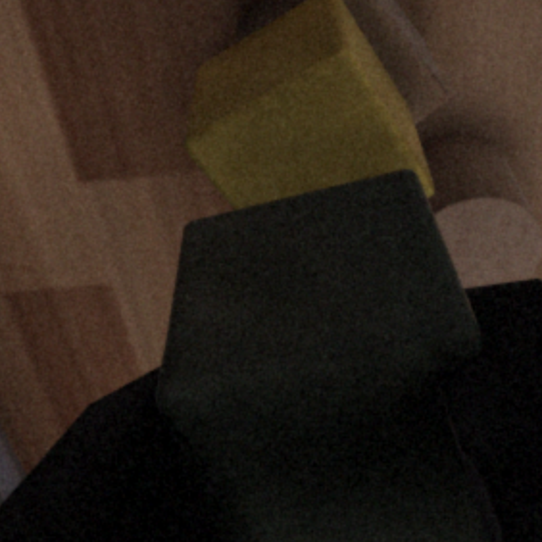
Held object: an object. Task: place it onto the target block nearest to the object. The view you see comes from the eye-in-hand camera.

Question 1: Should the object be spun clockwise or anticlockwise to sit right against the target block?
anticlockwise
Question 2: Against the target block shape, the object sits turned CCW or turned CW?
CW
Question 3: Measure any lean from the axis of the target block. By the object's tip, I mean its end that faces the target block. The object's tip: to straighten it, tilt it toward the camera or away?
Toward, by 4.9°.
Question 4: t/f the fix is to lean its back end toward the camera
false
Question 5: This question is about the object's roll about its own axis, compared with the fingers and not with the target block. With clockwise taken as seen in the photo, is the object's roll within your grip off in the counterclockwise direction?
No
